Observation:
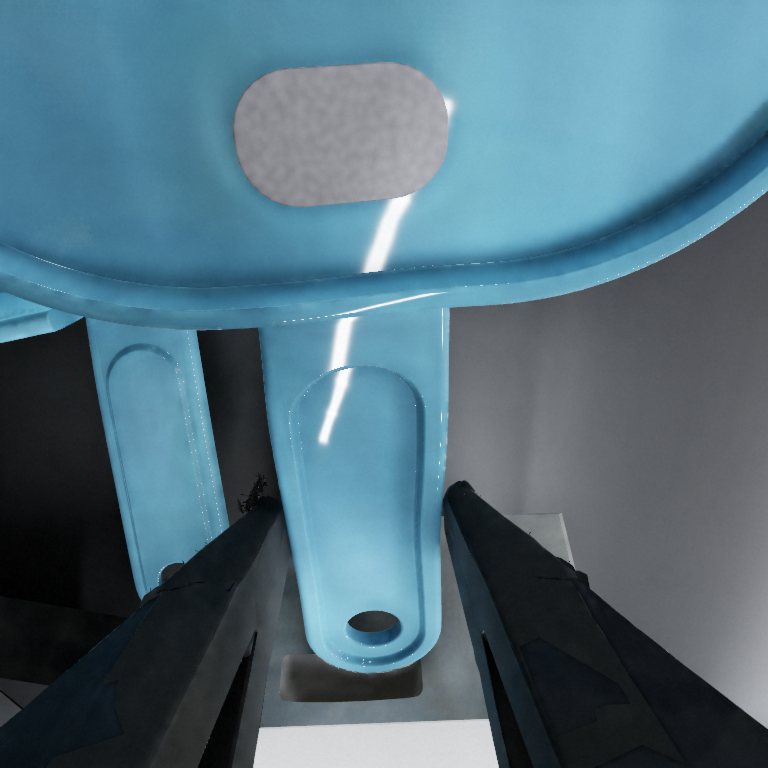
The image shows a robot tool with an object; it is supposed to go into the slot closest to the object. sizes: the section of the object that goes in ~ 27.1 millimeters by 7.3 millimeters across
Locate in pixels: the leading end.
(374, 660)
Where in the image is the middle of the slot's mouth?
(351, 676)
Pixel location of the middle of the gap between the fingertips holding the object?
(364, 493)
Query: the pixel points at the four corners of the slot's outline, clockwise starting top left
(281, 654), (420, 650), (423, 698), (278, 704)
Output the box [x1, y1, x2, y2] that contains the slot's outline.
[278, 650, 423, 704]
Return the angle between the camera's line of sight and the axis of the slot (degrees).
16°
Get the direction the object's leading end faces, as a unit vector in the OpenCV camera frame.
[0.01, 0.81, 0.59]
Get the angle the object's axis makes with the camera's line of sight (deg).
31°
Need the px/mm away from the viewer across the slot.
5.1
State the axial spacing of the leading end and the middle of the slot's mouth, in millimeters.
1.1 mm
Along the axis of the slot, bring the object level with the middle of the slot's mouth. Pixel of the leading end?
(374, 661)
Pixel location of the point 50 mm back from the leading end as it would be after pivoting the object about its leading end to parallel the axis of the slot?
(371, 552)
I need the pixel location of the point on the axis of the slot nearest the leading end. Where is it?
(351, 675)
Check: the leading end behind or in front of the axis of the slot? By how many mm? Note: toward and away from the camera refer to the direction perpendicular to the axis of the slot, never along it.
Behind, 2.6 mm
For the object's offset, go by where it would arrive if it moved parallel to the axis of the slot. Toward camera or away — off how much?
2.6 mm away from the camera.
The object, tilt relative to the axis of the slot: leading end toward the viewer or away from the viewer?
Toward
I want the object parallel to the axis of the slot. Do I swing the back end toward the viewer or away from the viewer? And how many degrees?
Toward, 14°
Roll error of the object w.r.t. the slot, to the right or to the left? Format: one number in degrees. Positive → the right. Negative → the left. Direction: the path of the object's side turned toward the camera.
1
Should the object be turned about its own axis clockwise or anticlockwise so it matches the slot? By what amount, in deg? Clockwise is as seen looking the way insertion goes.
Clockwise, 1°
